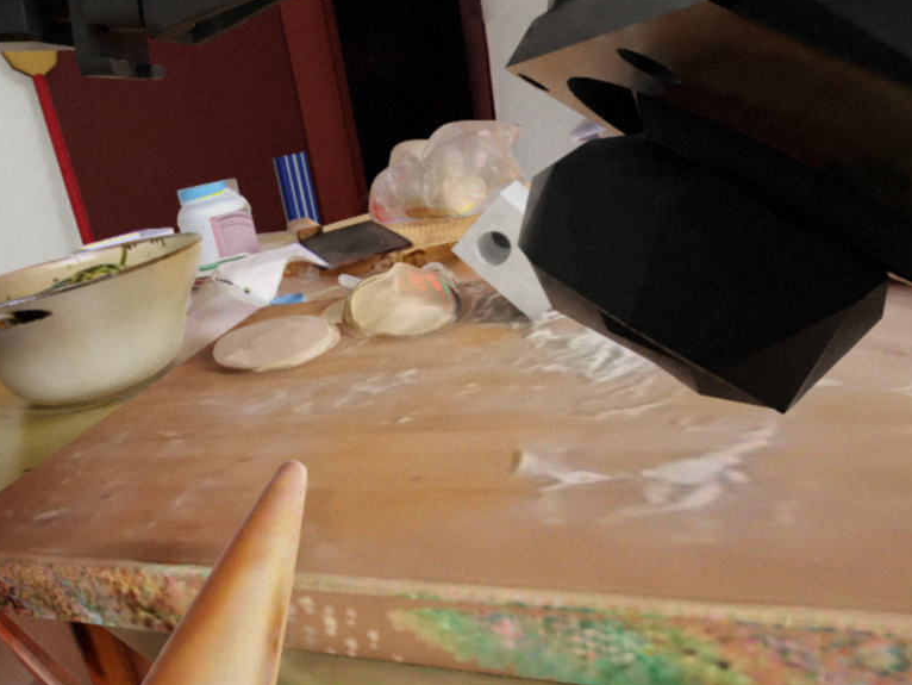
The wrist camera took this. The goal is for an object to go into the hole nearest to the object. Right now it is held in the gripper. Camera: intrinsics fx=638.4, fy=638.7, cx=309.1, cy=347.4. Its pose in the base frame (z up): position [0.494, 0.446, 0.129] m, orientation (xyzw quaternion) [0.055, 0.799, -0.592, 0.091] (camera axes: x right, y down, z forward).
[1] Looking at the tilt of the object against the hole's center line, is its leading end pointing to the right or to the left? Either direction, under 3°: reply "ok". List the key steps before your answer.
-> Leading end at [295, 465]
30 mm back along its center line: [252, 578]
If it were straight, that would be at [218, 549]
The difference has a component of 31.7 px to the right
At about 5.07 px/mm, that's 31.7 / 5.07 = 6.3 mm
Its rear end leans asin(6.3 / 30) = 12° that way, so its leading end points to the left
=> left
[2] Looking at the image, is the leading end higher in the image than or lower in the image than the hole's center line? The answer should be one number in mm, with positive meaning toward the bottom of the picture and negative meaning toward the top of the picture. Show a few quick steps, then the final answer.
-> Leading end at [295, 465], hole at [492, 248]
Gap along the axis ≈ 213.3 mm
Pushed straight in, it lands at [493, 249]
Its miss has a component of 0.6 px toward the bottom of the picture
Scale that way ≈ 2.0 px/mm
Offset = 0.6 / 2.0 = 0.3 mm
=> 0.3
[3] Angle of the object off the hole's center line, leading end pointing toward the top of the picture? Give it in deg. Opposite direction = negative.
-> 9
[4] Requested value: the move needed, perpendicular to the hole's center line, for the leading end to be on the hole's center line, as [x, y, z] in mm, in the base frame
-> [0.1, 0.0, 0.3]
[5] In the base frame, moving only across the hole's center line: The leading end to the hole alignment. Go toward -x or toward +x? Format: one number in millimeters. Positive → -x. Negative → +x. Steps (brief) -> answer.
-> Move to the right ≈ -0.1 mm, along [-0.88, 0.42, -0.23]
Move toward the bottom of the picture ≈ -0.3 mm, along [0.21, -0.10, -0.97]
x: -0.1 × -0.88 + -0.3 × 0.21 = 0.0 mm
=> 0.0
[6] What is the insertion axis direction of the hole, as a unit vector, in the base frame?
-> [-0.43, -0.90, 0.00]
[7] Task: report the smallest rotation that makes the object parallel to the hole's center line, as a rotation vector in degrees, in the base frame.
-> [11, -5, -10]
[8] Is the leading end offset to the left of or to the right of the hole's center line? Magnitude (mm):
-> 0.1 mm right
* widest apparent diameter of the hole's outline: 36 px
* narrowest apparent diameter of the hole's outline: 34 px
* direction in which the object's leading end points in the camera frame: [0.24, -0.52, 0.82]
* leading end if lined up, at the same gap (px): [295, 464]
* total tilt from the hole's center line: 15°
